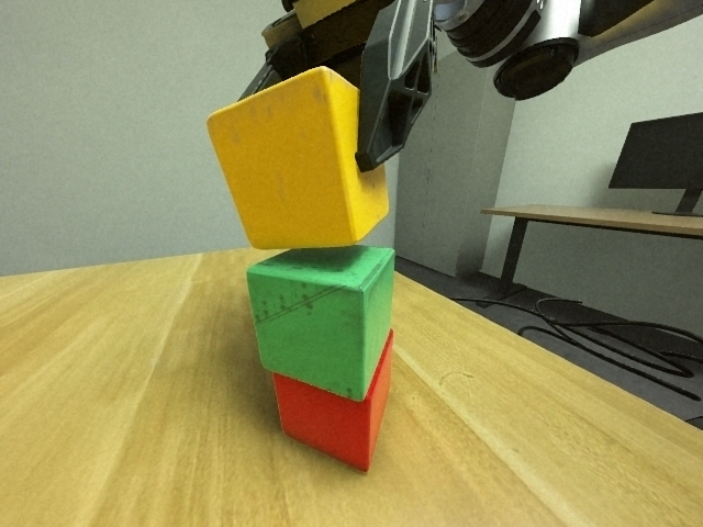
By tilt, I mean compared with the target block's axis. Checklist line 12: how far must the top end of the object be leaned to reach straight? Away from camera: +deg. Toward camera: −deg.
2°
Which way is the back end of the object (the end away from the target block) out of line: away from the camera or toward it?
Toward it
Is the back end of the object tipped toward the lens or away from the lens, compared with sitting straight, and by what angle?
Toward the lens, 2°
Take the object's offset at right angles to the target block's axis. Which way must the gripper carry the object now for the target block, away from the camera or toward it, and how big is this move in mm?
Toward the camera, 9 mm.
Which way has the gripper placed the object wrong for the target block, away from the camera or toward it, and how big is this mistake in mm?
Away from the camera, 9 mm.
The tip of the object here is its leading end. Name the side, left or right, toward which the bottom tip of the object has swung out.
right
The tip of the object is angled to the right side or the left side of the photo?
It is angled to the right side.
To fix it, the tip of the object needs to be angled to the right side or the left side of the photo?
It needs to be angled to the left side.
